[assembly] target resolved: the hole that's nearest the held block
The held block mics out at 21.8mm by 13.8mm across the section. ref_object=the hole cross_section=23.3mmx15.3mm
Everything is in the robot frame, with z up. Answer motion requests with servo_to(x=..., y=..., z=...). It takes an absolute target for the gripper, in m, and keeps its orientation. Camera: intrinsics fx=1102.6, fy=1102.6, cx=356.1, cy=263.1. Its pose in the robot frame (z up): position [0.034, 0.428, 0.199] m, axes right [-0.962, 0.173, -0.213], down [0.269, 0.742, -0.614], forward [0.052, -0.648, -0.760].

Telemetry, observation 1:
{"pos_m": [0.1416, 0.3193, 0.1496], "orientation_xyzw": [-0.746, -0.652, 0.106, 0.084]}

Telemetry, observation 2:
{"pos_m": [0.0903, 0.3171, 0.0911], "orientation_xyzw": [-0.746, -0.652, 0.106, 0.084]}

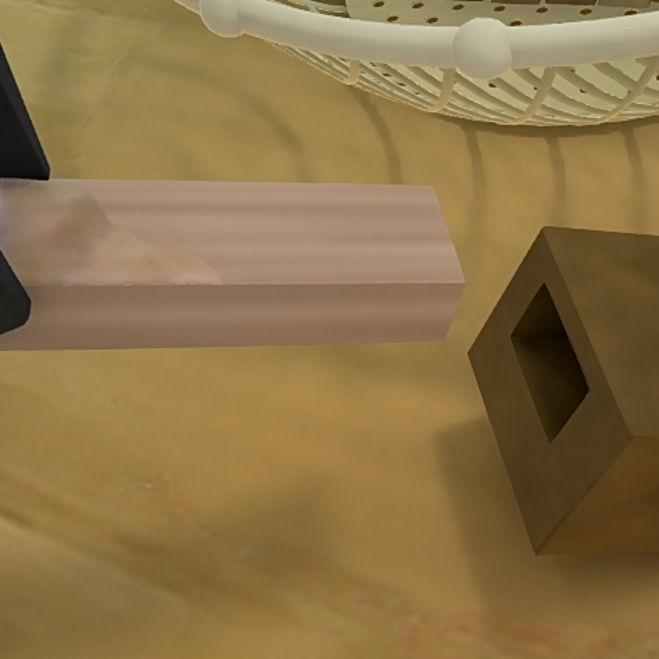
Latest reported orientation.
[-0.746, -0.652, 0.106, 0.084]

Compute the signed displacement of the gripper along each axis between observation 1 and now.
[-0.0513, -0.0022, -0.0585]

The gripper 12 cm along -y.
servo_to(x=0.0903, y=0.1971, z=0.0911)
